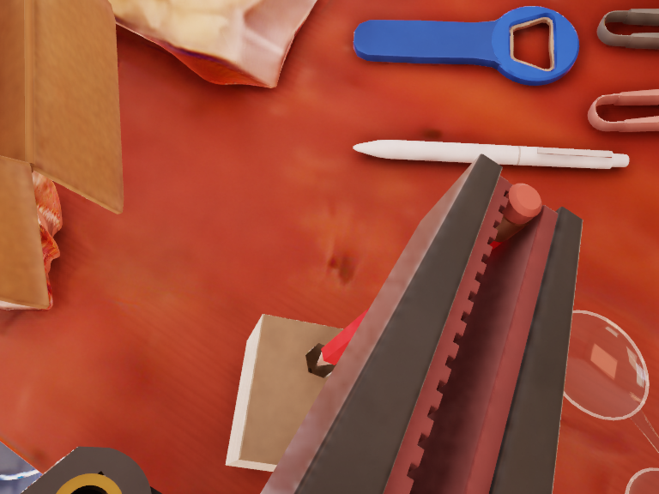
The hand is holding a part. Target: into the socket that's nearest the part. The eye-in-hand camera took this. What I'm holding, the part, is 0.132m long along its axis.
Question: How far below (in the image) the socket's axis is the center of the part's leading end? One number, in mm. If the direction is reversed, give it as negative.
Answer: 2.7
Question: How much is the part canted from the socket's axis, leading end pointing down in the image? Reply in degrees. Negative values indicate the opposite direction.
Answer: 2
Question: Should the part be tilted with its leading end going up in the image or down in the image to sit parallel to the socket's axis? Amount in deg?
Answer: Up, 2°
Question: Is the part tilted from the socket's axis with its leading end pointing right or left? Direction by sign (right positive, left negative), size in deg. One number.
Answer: -3
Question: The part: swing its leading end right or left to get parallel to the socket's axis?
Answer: Right
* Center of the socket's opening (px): (321,360)
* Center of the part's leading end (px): (317,365)
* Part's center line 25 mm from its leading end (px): (338,348)
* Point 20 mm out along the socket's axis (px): (335,349)
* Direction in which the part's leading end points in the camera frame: [-0.29, 0.39, 0.87]
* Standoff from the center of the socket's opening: 4.6 mm
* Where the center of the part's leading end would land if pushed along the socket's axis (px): (314,367)
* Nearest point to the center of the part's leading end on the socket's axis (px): (324,358)
